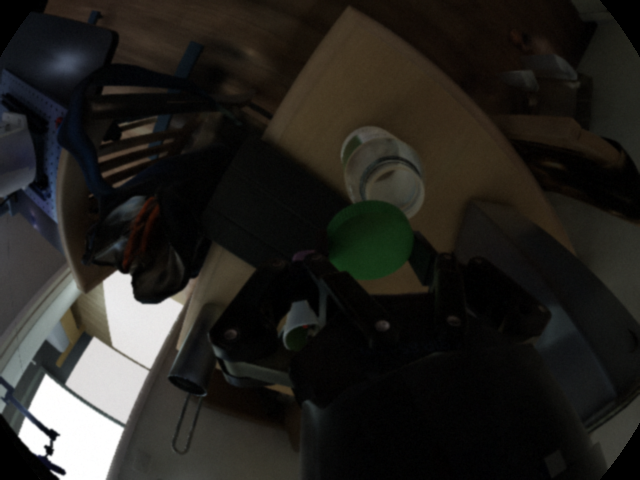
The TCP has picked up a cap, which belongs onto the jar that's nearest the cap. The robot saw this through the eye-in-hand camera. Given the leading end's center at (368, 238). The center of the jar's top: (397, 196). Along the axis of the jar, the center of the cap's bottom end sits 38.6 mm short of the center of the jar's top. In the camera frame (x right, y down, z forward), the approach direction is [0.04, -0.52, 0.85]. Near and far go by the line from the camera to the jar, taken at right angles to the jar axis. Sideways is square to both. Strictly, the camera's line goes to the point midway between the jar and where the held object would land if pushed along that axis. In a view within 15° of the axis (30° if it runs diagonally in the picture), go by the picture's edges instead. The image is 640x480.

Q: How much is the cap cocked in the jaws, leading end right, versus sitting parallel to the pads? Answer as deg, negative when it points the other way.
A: 0
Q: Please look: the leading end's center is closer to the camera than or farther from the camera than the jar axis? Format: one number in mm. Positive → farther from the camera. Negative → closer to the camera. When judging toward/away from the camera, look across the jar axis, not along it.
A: 2.5
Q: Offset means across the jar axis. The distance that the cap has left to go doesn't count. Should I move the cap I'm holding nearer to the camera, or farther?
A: I should move it nearer.
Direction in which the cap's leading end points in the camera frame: [0.01, -0.61, 0.79]
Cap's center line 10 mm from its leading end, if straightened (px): (370, 246)
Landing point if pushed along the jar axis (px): (362, 213)
